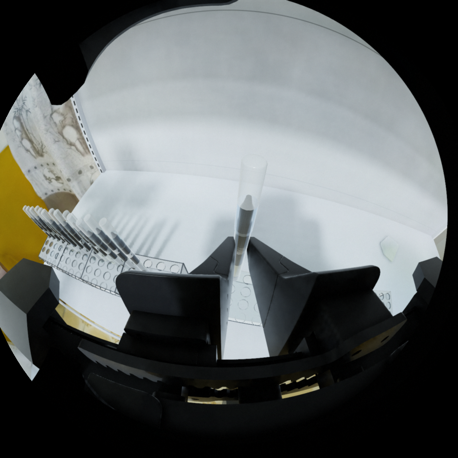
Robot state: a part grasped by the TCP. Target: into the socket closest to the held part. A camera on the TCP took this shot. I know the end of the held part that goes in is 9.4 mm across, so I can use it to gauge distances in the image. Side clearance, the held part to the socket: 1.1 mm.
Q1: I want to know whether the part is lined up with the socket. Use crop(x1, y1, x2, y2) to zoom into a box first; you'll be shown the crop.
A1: crop(200, 240, 300, 340)
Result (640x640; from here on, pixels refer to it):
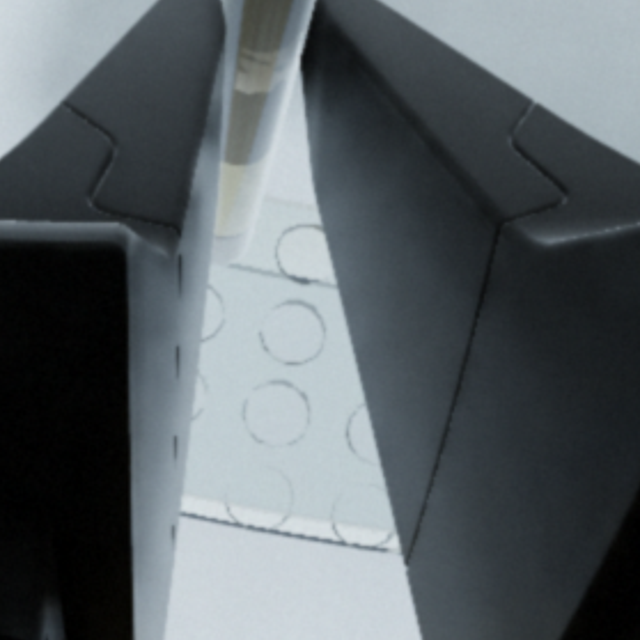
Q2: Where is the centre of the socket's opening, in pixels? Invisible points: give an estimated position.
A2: (191,310)
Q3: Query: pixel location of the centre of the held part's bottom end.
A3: (220,237)
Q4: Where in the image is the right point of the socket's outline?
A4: (223,317)
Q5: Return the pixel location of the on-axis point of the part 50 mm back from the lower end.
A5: (245,103)
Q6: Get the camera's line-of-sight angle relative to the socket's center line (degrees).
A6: 14.5°
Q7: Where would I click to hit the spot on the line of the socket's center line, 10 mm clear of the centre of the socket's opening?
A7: (194,296)
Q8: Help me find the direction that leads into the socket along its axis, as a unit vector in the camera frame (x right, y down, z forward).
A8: [-0.04, 0.56, 0.83]
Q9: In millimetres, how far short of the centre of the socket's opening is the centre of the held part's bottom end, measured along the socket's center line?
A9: Can't tell exactly from nearly end-on: probably 14 to 35 mm. A look from the side would settle it.
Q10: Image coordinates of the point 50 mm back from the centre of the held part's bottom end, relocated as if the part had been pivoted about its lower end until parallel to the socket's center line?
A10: (250,103)
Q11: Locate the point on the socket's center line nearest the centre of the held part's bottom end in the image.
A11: (200,263)
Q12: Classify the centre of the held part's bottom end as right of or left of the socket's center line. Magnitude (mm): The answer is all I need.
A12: right, 2 mm
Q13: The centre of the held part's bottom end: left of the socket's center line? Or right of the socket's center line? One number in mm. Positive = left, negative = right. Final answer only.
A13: -2
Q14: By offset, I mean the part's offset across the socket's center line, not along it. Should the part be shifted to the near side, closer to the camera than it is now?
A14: Yes
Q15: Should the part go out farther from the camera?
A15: No
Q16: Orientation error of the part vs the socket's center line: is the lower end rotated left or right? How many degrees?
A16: right, 0.6°
